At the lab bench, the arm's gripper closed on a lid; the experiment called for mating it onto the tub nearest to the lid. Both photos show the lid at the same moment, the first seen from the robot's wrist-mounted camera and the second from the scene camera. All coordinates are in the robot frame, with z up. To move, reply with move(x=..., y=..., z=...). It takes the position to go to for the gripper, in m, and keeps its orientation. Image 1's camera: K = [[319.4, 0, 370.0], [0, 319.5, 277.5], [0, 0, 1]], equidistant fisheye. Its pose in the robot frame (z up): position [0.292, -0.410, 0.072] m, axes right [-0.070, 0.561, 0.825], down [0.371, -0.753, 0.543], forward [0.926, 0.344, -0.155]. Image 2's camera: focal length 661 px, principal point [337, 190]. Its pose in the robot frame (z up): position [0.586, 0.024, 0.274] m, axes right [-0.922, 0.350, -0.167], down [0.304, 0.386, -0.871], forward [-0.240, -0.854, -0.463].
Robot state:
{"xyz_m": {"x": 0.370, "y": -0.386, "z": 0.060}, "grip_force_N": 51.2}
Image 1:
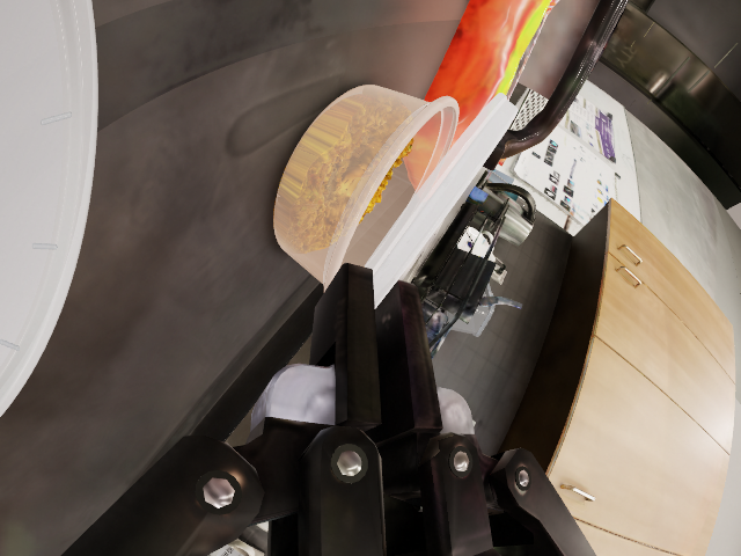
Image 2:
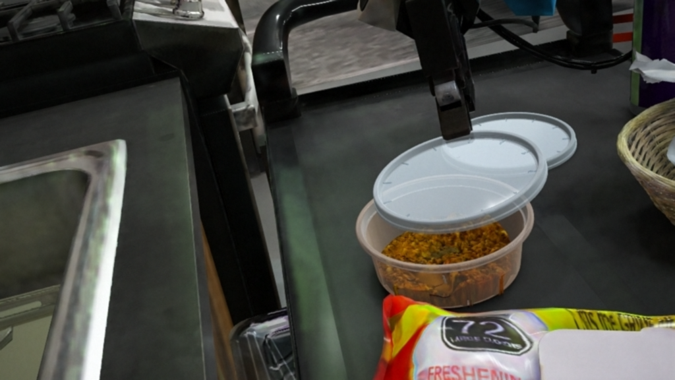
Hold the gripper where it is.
move(x=0.370, y=-0.386, z=0.060)
